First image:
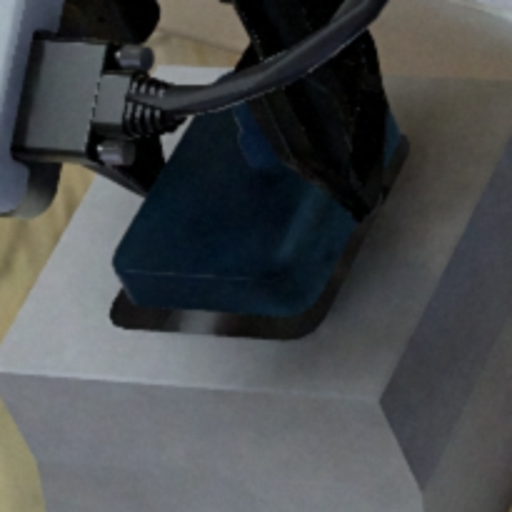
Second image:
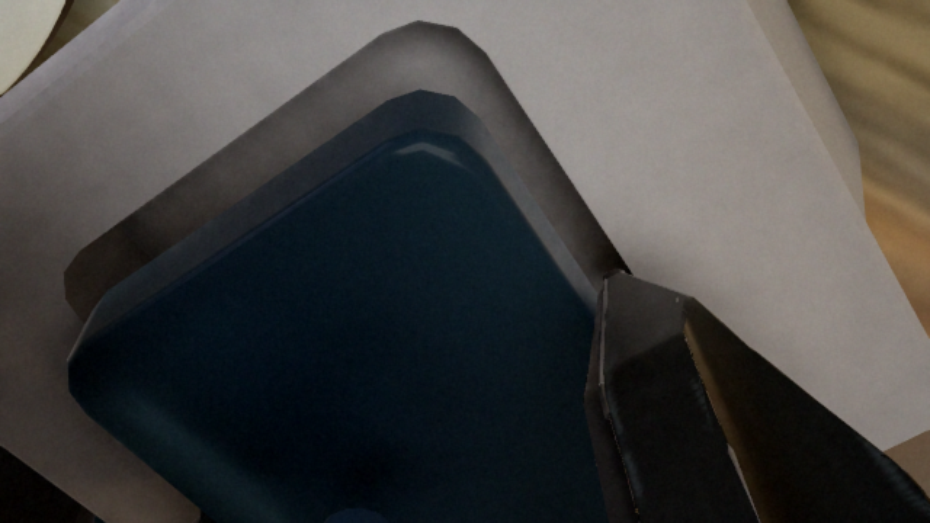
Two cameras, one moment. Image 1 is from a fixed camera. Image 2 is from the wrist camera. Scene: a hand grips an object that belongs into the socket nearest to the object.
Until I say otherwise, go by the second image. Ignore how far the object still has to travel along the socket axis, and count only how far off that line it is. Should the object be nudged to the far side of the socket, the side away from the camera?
No
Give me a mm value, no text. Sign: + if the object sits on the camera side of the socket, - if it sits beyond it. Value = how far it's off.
-2.4
